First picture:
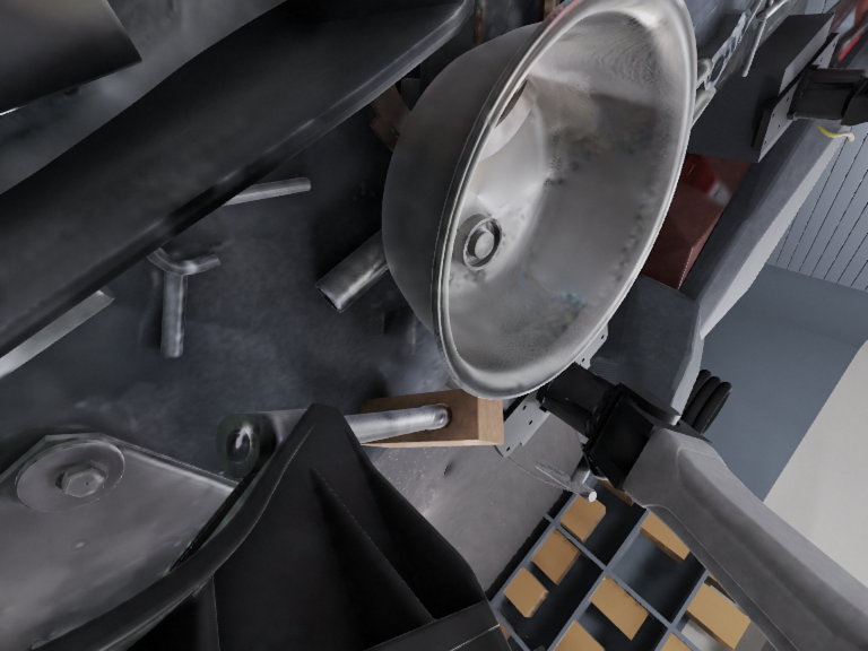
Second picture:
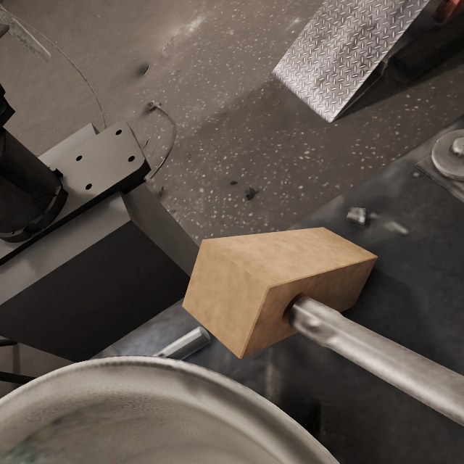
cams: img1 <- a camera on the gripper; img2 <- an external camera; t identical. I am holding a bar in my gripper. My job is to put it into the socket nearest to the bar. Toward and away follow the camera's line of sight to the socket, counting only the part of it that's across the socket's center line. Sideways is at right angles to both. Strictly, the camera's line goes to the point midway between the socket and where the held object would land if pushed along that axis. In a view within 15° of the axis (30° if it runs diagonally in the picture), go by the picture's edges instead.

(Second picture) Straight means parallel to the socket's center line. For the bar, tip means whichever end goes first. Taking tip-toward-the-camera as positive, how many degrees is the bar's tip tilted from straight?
-12 degrees

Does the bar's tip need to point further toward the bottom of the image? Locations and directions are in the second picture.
No
